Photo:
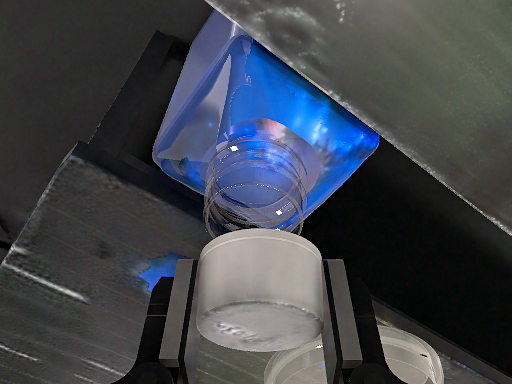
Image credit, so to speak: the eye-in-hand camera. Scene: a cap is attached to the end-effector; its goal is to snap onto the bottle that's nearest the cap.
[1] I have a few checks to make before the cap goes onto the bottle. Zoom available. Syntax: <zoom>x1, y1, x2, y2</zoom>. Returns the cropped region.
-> <zoom>120, 130, 360, 370</zoom>
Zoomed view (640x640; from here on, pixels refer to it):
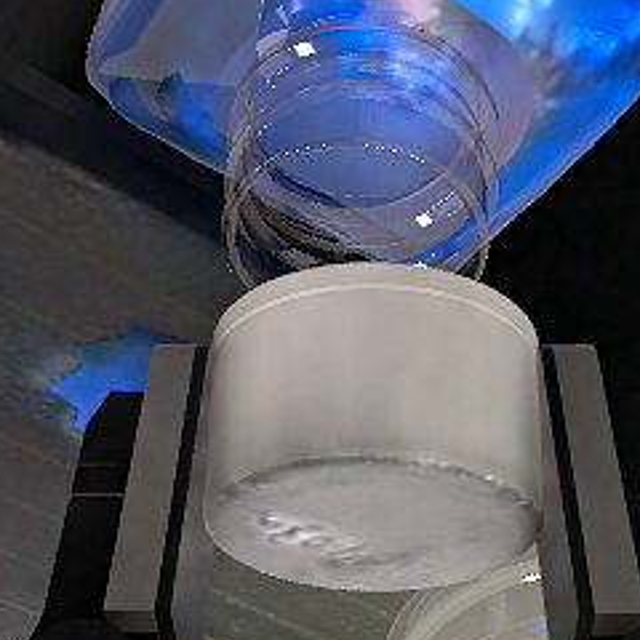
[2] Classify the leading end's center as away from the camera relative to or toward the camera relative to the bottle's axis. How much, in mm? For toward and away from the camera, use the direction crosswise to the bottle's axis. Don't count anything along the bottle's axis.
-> Away, 9.7 mm
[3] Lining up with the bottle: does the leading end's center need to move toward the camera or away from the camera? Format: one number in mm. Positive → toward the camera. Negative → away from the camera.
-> 9.7
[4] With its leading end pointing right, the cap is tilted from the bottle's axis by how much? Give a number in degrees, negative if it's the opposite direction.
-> -0.6
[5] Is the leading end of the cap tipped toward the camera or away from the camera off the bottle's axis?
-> Toward
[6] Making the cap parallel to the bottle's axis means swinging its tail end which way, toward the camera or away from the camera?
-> Toward
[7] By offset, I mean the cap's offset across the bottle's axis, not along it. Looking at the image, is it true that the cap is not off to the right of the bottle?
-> No
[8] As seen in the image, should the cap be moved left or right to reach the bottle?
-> Left
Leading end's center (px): (375, 352)
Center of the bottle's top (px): (354, 247)
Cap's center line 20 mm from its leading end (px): (372, 503)
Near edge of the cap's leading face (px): (380, 260)
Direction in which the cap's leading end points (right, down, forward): [0.02, -0.78, 0.63]
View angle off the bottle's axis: 40.8°
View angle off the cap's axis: 59.6°
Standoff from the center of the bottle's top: 8.8 mm
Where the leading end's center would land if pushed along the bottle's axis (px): (376, 304)
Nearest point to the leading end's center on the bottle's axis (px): (351, 295)
